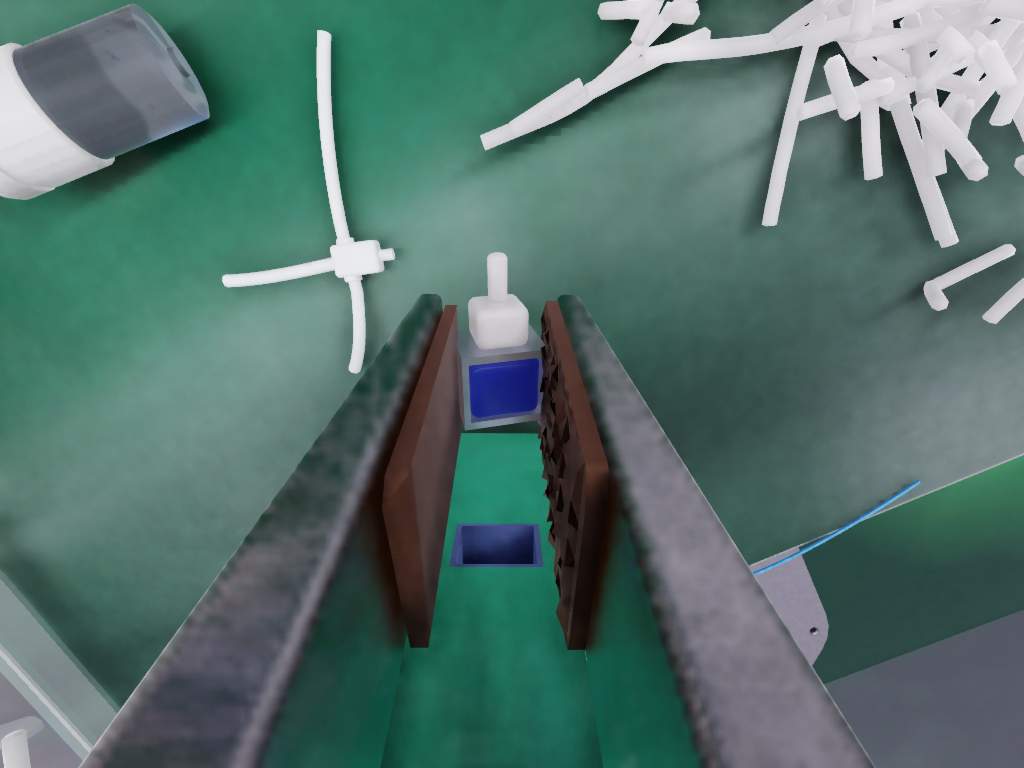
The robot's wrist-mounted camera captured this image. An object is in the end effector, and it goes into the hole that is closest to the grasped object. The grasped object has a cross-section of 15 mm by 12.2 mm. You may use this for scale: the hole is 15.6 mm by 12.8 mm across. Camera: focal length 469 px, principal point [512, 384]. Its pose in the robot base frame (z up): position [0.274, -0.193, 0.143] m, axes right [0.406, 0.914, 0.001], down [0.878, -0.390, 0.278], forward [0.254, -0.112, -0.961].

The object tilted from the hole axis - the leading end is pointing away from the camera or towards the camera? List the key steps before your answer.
If it were straight, the object would be seen about 71° from end-on
It's seen about 58° from end-on
Its rear end leans 71 - 58 = 13° towards the camera, so its leading end points away from the camera
Answer: Away
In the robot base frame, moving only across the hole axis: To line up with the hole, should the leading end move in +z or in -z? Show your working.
Move right ≈ -0.4 mm, along [0.41, 0.91, -0.03]
Move away from the camera ≈ -1.8 mm, along [-0.01, -0.03, -1.00]
z: -0.4 × -0.03 + -1.8 × -1.0 = 1.8 mm
Answer: +z
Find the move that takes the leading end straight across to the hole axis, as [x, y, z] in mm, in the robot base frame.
[-0.1, -0.3, 1.8]
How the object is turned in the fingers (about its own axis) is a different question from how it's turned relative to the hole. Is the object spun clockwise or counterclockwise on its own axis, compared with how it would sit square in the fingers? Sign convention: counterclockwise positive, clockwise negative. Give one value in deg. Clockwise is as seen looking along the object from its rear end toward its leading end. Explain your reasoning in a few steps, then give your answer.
Across its leading end, its midline runs from [459, 412] to [536, 402]
Square in the fingers, that would run from [459, 407] to [537, 407]
So it's rolled about 15° counterclockwise
Answer: 15
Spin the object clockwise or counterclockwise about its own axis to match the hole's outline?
Clockwise
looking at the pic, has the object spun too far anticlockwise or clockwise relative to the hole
anticlockwise
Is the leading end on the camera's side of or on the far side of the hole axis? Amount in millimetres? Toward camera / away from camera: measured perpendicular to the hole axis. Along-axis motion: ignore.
Far side, 1.8 mm
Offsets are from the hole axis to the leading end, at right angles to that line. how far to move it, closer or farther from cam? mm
closer, 1.8 mm
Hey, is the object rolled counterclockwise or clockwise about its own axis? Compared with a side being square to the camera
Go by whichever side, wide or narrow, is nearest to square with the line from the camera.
Counterclockwise
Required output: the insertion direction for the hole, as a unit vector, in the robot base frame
[0.91, -0.41, 0.00]
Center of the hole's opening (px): [497, 543]
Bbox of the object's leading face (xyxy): [454, 387, 546, 430]
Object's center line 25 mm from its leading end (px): [497, 278]
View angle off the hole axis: 55°
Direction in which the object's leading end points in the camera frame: [-0.01, 0.88, 0.48]
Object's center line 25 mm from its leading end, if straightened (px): [498, 272]
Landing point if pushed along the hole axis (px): [498, 538]
